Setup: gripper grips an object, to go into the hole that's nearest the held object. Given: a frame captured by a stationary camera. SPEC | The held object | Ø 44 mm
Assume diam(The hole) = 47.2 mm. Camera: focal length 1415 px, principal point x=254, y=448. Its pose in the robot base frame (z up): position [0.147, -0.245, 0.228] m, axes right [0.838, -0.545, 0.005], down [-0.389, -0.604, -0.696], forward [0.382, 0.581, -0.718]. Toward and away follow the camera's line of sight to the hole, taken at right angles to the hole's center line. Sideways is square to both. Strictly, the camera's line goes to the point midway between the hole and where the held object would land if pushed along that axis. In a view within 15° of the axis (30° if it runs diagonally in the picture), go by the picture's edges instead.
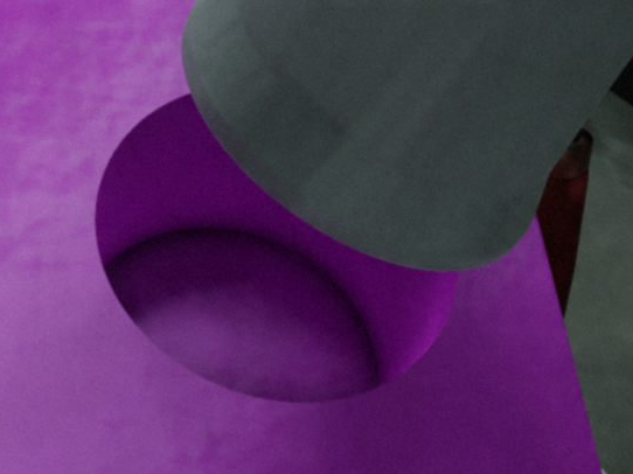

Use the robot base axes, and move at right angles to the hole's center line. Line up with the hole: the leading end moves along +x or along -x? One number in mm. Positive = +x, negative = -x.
-1.8
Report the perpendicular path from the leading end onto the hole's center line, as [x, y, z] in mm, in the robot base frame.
[-1.8, 2.2, 0.9]
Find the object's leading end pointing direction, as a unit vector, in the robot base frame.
[-0.34, 0.30, -0.89]
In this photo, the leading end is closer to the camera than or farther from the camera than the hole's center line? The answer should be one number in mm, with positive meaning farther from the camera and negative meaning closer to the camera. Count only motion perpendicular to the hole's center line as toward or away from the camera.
-0.1
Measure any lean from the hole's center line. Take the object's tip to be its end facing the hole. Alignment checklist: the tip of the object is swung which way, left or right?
left
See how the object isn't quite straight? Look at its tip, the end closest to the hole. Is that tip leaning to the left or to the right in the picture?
Left
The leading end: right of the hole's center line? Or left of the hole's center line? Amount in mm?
right, 3.0 mm
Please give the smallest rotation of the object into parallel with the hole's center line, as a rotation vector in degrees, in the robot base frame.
[4, -18, -8]
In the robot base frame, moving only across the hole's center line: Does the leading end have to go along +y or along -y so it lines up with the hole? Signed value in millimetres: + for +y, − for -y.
2.2
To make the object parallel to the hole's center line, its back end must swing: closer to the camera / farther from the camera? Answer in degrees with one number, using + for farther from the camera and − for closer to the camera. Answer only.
-18
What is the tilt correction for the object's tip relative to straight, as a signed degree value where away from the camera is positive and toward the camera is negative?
+18°
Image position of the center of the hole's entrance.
x=281, y=235
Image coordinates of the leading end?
x=357, y=125
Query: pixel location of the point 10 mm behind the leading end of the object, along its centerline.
x=404, y=57
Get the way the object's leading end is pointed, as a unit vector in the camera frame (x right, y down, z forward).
[-0.45, 0.57, 0.68]
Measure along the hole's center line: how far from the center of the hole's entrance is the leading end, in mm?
24.9 mm
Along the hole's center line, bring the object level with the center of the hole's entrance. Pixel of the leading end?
x=302, y=245
